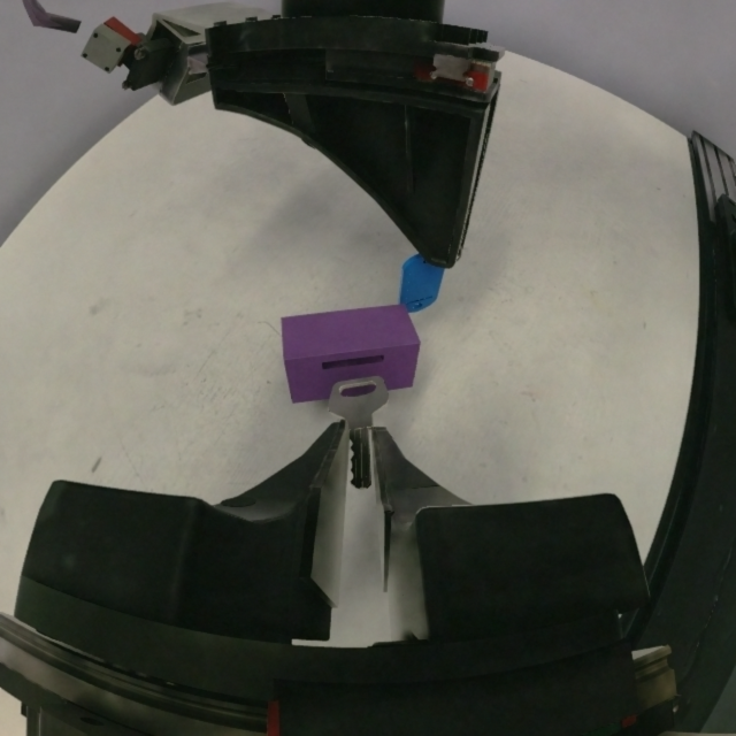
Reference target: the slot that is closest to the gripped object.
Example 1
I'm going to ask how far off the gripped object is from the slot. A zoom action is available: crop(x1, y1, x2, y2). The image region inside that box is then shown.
crop(230, 310, 460, 540)
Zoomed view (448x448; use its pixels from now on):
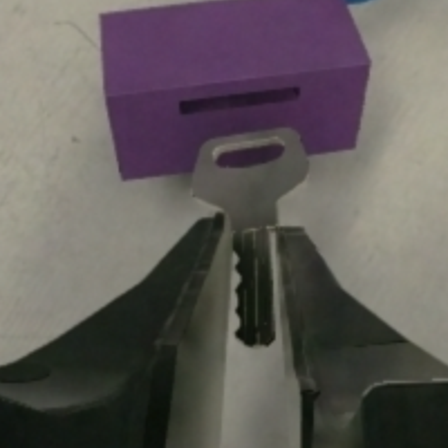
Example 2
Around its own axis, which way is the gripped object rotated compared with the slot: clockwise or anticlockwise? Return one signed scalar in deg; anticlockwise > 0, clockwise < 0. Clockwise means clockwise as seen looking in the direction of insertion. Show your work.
Across its leading end, its midline runs from (203, 142) to (295, 127)
Matched to the slot, that would run from (202, 135) to (296, 134)
So it's rolled about 13° anticlockwise
Answer: 13
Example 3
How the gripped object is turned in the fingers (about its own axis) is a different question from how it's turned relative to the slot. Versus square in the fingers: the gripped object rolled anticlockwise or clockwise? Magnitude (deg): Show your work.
Across its leading end, its midline runs from (203, 142) to (295, 127)
Square in the fingers, that would run from (202, 137) to (296, 133)
So it's rolled about 10° anticlockwise
Answer: anticlockwise, 10°
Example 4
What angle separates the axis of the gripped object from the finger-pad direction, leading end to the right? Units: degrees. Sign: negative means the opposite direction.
-1
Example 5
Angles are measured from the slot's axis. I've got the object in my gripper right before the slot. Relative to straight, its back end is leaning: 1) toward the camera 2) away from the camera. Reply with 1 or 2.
1
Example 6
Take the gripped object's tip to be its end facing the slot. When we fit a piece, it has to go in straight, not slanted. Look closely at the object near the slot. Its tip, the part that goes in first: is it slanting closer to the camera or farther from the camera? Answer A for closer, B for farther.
B
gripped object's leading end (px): (249, 135)
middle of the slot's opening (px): (239, 100)
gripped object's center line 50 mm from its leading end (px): (254, 346)
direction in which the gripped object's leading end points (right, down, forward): [-0.03, -0.74, 0.68]
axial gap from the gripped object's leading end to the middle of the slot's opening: 12.4 mm
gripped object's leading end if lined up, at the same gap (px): (249, 141)
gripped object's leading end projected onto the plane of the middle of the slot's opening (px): (239, 94)
